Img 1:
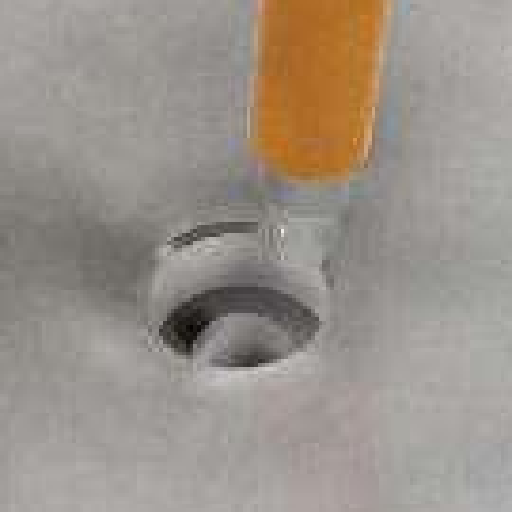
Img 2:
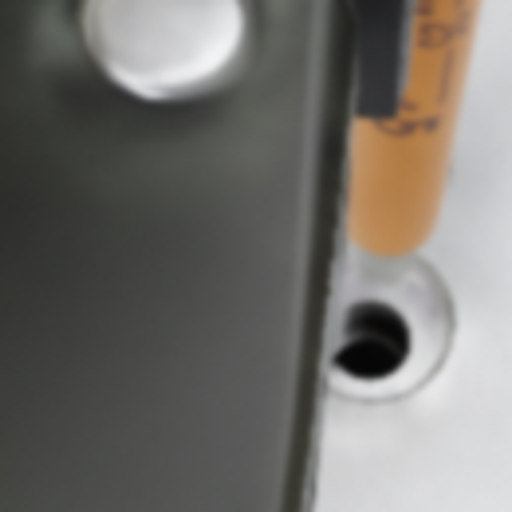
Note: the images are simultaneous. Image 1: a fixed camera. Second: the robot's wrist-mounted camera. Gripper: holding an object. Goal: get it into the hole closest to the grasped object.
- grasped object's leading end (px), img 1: [296, 252]
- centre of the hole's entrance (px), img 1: [239, 293]
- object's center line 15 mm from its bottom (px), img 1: [312, 100]
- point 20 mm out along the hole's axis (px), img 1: [229, 96]
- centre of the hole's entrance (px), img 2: [372, 321]
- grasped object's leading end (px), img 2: [381, 260]
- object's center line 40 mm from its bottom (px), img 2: [411, 47]
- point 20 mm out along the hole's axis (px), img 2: [379, 254]
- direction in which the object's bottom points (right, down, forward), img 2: [-0.06, 0.38, 0.92]
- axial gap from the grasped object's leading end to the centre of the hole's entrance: 1.4 mm
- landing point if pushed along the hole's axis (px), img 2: [380, 265]
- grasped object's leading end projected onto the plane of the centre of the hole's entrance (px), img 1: [296, 265]
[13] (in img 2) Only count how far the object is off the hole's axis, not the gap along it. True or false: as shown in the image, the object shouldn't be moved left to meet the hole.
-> False
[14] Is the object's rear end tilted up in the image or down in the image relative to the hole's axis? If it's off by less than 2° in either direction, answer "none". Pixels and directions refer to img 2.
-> up
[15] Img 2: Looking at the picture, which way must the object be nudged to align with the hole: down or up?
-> Down
